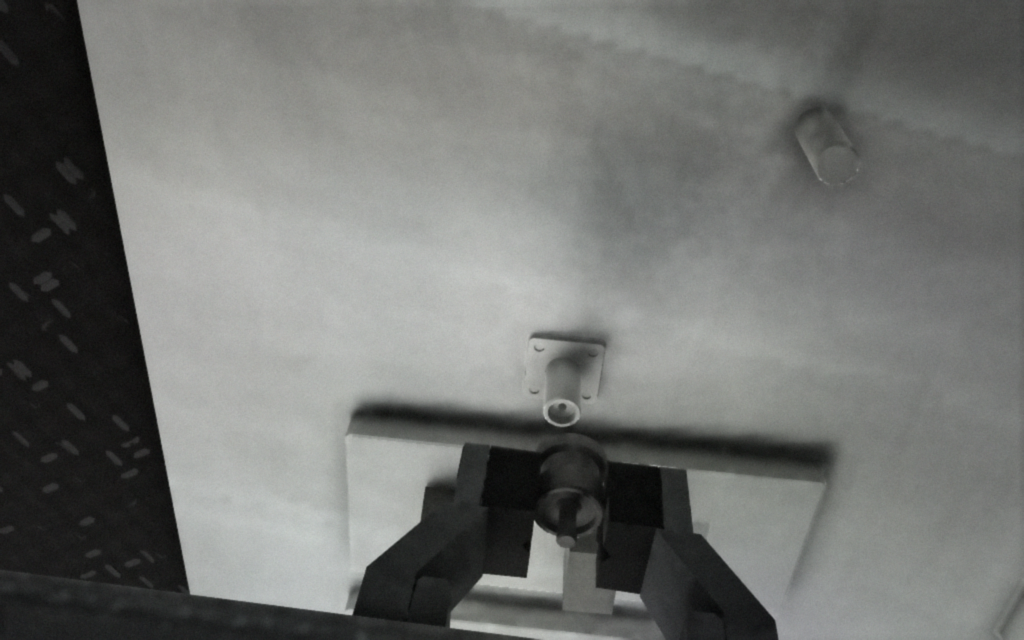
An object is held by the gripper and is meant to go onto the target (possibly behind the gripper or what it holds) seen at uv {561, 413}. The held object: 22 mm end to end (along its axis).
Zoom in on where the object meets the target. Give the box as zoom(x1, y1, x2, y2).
zoom(450, 310, 710, 570)
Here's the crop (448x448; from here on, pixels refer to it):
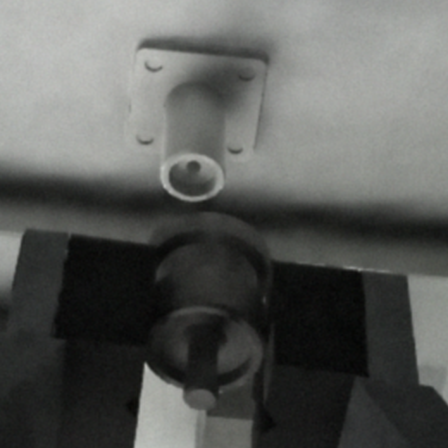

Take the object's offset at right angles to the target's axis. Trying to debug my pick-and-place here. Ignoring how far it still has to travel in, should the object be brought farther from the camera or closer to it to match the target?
Farther

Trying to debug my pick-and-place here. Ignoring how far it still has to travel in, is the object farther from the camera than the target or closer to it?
Closer

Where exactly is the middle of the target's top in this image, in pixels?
(192, 177)

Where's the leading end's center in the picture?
(207, 258)

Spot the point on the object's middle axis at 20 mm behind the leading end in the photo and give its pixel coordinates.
(201, 386)

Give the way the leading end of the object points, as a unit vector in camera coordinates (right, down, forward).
[0.09, -0.54, 0.84]

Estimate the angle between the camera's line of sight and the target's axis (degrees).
39°

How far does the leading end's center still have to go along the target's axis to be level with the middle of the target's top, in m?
0.0178 m

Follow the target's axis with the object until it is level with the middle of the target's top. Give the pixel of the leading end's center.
(209, 162)

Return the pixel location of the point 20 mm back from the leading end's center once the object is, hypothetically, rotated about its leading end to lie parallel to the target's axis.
(205, 388)

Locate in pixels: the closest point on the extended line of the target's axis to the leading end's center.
(189, 274)
